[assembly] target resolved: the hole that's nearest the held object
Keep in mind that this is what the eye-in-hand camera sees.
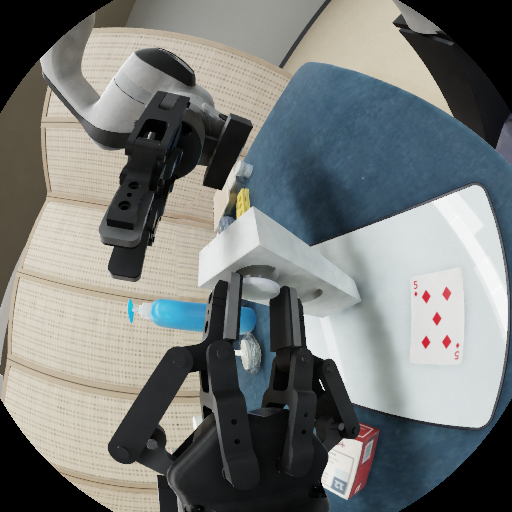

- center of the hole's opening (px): (255, 277)
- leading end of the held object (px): (256, 280)
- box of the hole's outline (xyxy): [231, 264, 278, 288]
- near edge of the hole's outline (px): (253, 265)
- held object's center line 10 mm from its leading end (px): (255, 295)
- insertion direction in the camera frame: [-0.12, -0.82, 0.56]
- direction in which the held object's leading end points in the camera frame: [0.05, -0.86, 0.50]
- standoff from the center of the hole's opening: 3.3 mm
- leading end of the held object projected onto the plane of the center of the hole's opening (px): (255, 276)
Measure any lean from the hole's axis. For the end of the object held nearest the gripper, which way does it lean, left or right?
left
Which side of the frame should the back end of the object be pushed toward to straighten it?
Right
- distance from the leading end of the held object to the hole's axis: 1.6 mm
